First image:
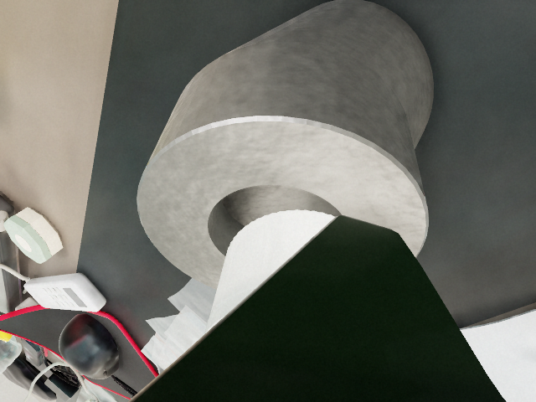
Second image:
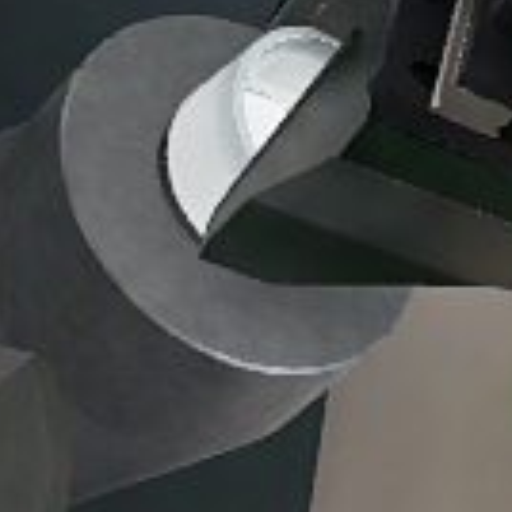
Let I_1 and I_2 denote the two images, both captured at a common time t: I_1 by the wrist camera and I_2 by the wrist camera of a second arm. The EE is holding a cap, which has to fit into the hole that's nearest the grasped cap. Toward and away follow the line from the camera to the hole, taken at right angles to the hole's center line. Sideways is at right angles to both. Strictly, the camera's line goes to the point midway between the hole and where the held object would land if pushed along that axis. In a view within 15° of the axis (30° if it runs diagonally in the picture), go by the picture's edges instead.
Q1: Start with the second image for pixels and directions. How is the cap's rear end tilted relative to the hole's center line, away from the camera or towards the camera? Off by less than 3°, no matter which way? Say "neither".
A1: towards
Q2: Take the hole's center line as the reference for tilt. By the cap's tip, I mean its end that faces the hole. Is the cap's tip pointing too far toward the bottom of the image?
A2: No
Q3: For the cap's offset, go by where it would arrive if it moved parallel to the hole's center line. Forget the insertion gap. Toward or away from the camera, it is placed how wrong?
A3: Too much toward the camera
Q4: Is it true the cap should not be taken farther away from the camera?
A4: No
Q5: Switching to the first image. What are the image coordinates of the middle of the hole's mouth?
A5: (277, 236)
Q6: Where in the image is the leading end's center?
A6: (301, 263)
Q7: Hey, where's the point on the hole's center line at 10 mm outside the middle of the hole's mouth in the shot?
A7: (273, 274)
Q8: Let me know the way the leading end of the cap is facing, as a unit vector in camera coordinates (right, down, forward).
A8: [0.10, -0.65, 0.75]
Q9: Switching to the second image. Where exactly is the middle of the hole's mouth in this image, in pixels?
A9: (249, 187)
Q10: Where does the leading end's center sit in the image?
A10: (251, 176)
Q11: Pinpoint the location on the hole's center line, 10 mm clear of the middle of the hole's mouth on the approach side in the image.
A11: (281, 156)
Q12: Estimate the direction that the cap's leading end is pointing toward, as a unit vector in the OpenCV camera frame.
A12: [-0.64, 0.43, 0.64]
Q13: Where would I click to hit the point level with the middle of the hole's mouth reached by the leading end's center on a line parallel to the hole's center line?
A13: (222, 203)
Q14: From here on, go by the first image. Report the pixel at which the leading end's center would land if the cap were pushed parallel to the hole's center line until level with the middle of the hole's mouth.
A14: (303, 230)
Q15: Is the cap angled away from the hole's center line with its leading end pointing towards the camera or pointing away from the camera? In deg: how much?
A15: away, 6.4°
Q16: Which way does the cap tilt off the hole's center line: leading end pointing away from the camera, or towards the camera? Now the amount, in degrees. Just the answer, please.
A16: away, 6.4°
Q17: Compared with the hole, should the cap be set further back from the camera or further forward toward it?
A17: Further back
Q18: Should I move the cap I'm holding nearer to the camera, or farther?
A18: I should move it farther.
